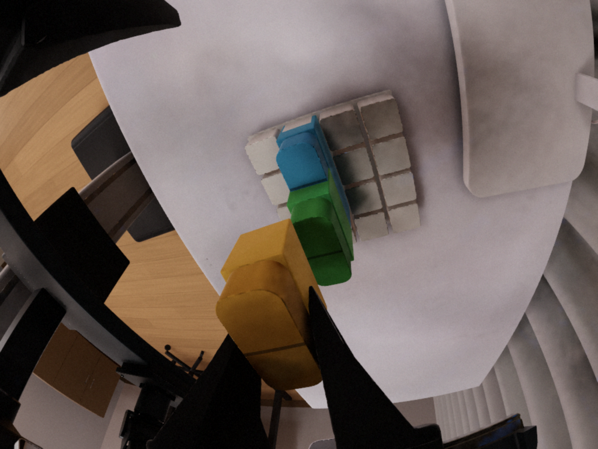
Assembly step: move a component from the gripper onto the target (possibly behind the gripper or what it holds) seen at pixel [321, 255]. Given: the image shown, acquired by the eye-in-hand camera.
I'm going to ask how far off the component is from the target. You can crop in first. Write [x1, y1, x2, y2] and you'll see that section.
[100, 160, 370, 430]
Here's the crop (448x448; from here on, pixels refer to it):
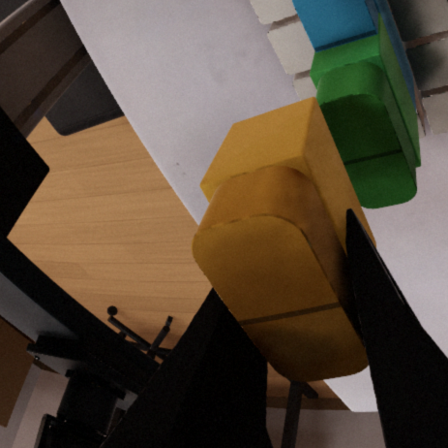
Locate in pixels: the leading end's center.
(308, 188)
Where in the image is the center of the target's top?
(367, 158)
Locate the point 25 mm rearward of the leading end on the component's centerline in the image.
(300, 233)
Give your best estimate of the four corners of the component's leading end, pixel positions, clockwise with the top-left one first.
(231, 123), (315, 95), (376, 243), (302, 262)
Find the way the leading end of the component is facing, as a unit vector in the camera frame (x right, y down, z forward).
[0.05, -0.38, 0.92]
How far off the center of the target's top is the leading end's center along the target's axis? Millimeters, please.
23 mm
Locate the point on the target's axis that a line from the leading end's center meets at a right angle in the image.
(365, 202)
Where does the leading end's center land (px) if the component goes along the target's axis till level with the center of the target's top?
(315, 144)
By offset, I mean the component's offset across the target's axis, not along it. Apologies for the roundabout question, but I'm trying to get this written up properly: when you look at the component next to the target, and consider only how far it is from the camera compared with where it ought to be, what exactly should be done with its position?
Move it farther from the camera
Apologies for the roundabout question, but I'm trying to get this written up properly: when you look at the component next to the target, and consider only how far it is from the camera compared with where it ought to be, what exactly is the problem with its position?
It's too close to the camera
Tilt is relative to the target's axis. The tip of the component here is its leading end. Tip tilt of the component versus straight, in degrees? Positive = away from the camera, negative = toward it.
+14°
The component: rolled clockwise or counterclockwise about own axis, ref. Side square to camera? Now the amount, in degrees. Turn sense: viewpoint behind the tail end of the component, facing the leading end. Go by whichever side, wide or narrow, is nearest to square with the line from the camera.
Counterclockwise, 30°
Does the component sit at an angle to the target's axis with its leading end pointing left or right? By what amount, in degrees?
Left, 1°
